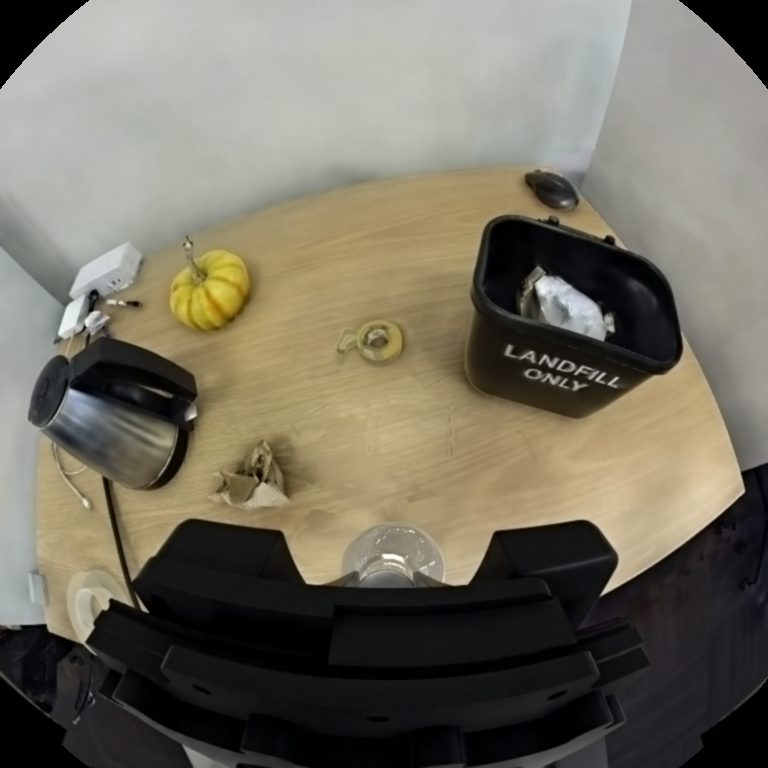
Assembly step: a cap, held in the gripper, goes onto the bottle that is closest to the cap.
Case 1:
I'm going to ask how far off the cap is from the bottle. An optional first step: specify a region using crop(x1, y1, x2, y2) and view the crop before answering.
crop(310, 520, 430, 640)
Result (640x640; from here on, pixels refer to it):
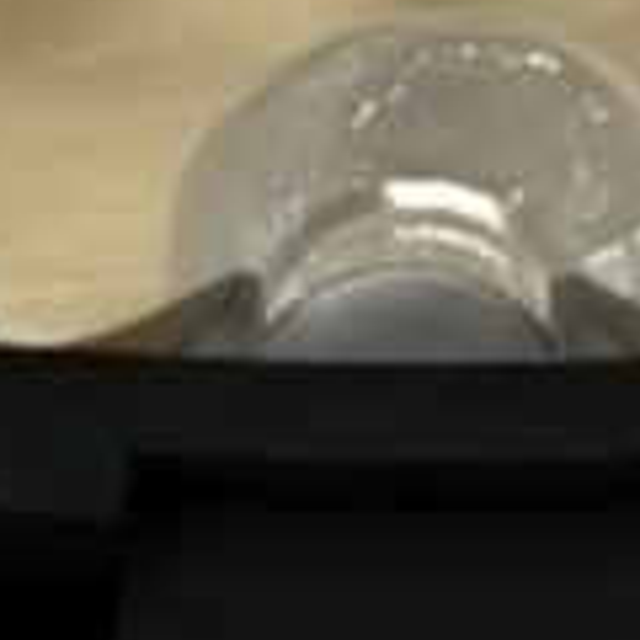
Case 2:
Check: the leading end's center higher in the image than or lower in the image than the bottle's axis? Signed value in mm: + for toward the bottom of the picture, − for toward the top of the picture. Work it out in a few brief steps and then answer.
Leading end at (404, 420), bottle at (407, 358)
Gap along the axis ≈ 2.6 mm
Pushed straight on, it lands at (407, 414)
Its miss has a component of 55.5 px toward the bottom of the picture
Scale that way ≈ 10.64 px/mm
Offset = 55.5 / 10.64 = 5.2 mm
So: 5.2
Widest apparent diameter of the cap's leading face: 338 px
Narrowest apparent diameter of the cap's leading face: 312 px
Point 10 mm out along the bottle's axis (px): (397, 380)
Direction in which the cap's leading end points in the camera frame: [0.01, 0.53, 0.85]
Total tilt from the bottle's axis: 9 degrees
